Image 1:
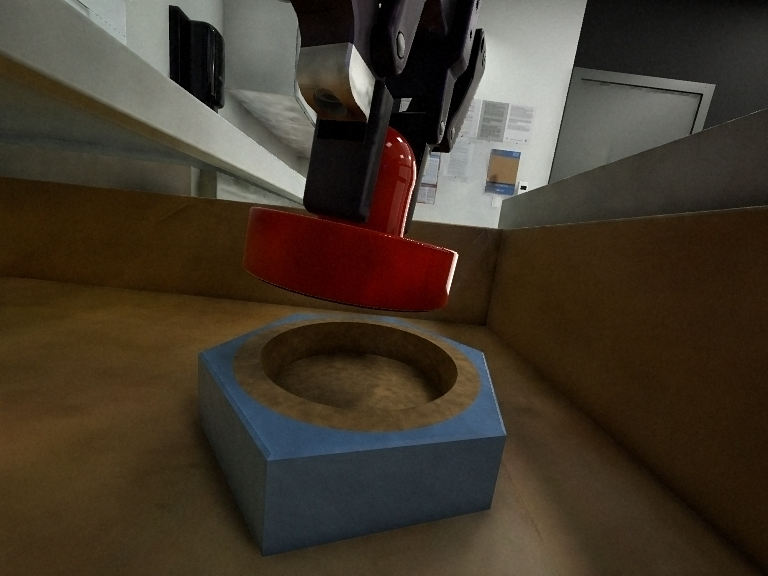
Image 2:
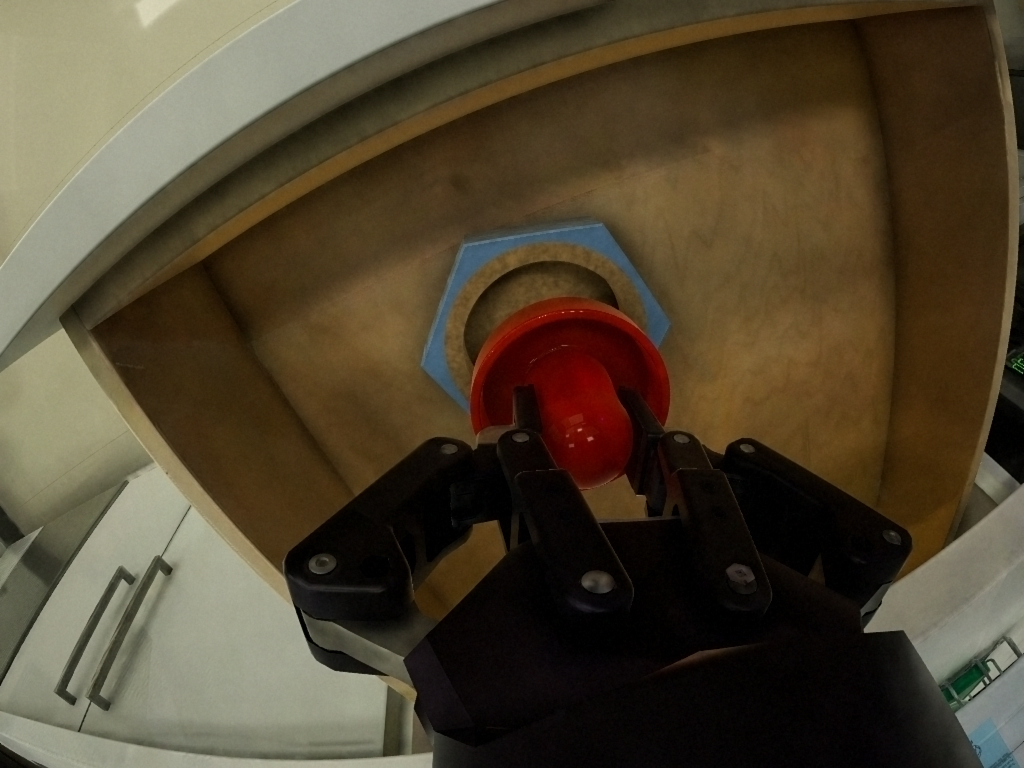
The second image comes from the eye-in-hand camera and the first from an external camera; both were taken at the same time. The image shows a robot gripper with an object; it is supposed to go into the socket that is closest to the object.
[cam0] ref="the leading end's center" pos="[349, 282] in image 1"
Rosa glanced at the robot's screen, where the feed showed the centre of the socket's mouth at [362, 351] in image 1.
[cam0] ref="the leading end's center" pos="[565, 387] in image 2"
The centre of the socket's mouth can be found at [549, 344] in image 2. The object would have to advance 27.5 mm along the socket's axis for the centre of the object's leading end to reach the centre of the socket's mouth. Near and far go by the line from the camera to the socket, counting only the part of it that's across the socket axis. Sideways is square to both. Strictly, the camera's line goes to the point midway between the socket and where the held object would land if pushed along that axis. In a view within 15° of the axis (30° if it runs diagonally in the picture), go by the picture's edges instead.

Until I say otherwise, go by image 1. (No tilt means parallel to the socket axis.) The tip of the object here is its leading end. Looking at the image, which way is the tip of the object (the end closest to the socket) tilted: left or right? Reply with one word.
left
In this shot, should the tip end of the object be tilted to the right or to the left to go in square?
It should be tilted to the right.
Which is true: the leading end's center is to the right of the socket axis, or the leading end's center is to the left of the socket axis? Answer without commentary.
Left
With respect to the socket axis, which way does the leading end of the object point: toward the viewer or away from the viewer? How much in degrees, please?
0°
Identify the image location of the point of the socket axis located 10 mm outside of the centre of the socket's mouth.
[364, 328]
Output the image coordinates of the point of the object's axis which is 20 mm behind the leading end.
[360, 231]
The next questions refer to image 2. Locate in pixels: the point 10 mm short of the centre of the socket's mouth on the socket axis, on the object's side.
[552, 353]
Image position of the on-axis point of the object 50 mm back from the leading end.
[587, 453]
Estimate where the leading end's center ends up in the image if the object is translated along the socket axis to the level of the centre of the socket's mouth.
[554, 359]
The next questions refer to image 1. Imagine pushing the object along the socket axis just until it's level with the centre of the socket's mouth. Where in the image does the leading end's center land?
[343, 349]
